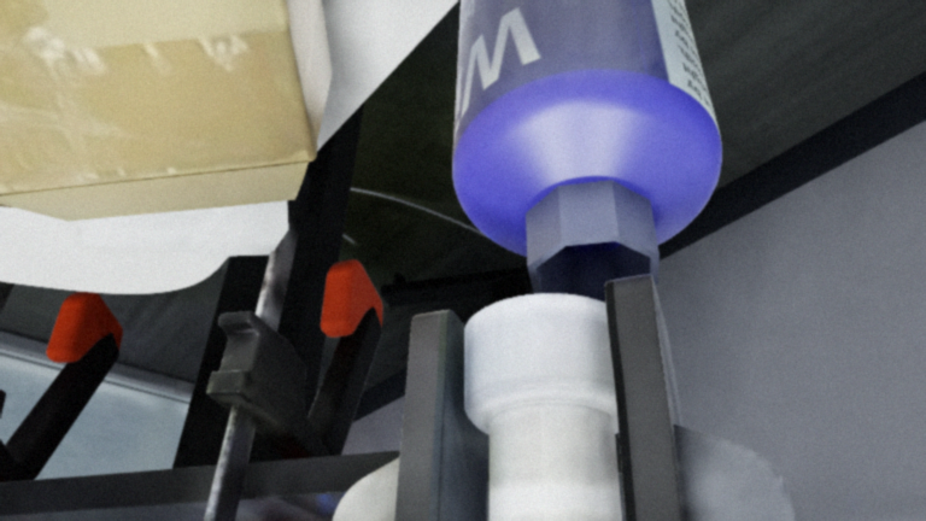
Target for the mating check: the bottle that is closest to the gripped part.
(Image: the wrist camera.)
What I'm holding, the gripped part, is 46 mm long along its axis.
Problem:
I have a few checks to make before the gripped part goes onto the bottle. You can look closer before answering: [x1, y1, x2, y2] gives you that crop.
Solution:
[330, 71, 780, 521]
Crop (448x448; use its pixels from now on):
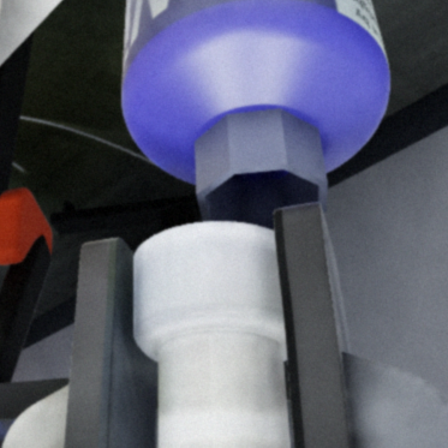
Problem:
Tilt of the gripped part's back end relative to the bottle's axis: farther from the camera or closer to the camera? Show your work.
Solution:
Leading end at (216, 261)
30 mm back along its center line: (223, 441)
If it were straight, that would be at (224, 440)
The difference has a component of 1.9 px farther from the camera
At about 1.81 px/mm, that's 1.9 / 1.81 = 1.0 mm
Its back end leans asin(1.0 / 30) = 2° that way, so its leading end points closer to the camera
Answer: farther
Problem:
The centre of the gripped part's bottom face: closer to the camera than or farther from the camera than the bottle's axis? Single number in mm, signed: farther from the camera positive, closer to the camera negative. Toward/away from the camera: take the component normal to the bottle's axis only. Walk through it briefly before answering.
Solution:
Leading end at (216, 261), bottle at (262, 203)
Gap along the axis ≈ 8.6 mm
Pushed straight on, it lands at (214, 219)
Its miss has a component of 13.0 px farther from the camera
Scale that way ≈ 3.04 px/mm
Offset = 13.0 / 3.04 = 4.3 mm
Answer: +4.3
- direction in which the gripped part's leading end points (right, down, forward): [0.03, -0.84, 0.54]
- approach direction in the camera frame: [0.03, -0.82, 0.57]
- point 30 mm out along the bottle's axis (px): (277, 372)
